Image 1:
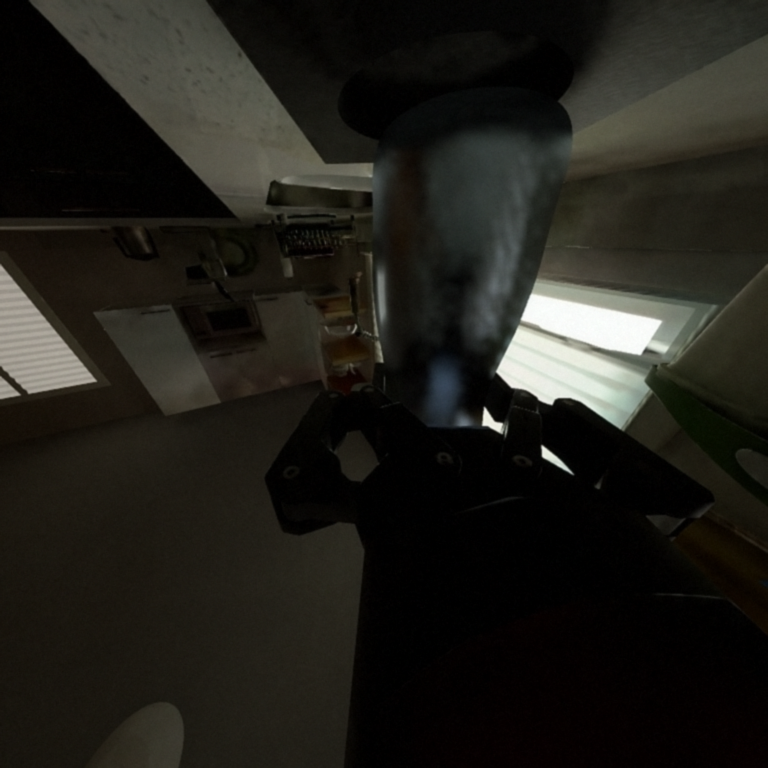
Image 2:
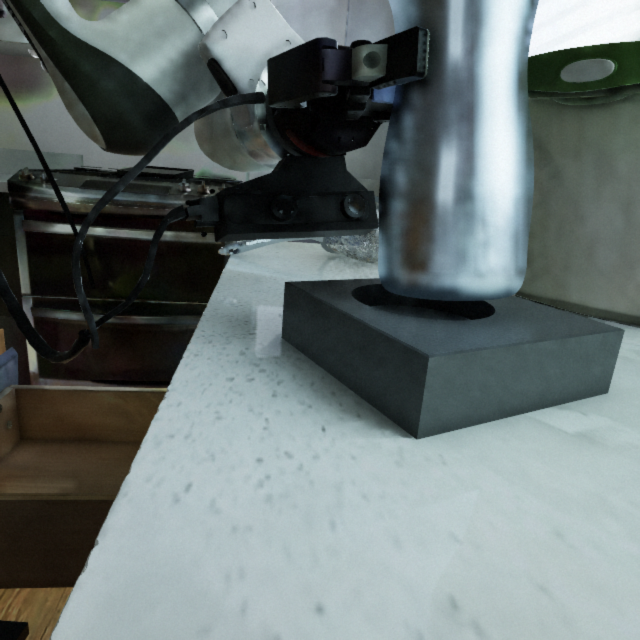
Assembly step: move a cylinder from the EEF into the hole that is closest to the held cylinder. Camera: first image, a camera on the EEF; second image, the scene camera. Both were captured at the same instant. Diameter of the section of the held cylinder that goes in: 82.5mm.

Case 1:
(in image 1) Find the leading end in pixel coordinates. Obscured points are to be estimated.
(466, 141)
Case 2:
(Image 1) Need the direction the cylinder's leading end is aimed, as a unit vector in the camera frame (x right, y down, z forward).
[0.02, -0.89, -0.46]
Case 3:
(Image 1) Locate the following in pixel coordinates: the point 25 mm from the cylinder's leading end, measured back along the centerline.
(456, 211)
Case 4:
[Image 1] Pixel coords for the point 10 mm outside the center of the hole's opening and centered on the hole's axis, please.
(441, 145)
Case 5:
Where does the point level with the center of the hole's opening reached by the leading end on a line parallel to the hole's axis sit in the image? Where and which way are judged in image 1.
(468, 117)
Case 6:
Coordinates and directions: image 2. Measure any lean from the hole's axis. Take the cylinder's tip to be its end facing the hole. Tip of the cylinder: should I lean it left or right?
Left.
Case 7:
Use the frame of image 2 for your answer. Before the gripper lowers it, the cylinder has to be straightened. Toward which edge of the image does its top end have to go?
Right
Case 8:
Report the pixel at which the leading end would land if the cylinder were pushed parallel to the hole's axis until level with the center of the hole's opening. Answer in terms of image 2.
(446, 301)
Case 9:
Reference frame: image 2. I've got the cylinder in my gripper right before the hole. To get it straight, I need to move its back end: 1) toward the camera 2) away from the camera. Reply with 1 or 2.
1
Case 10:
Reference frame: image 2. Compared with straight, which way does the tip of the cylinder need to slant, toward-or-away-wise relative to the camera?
Away from the camera
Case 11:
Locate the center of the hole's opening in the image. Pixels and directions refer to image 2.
(421, 299)
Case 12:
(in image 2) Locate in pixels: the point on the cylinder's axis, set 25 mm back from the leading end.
(450, 247)
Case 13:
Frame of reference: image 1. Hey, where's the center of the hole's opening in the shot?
(444, 110)
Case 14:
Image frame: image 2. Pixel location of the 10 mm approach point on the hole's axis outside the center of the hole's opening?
(424, 283)
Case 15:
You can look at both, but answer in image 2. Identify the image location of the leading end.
(448, 290)
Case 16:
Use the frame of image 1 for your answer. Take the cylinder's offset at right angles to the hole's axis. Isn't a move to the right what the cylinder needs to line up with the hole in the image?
No
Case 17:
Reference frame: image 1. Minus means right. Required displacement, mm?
10 mm
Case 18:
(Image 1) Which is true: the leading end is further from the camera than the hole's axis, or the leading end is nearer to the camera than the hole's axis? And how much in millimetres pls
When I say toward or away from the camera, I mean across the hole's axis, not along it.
Further, 10 mm
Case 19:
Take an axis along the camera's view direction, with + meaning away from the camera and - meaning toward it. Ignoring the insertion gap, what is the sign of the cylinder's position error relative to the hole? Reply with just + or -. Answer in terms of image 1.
+
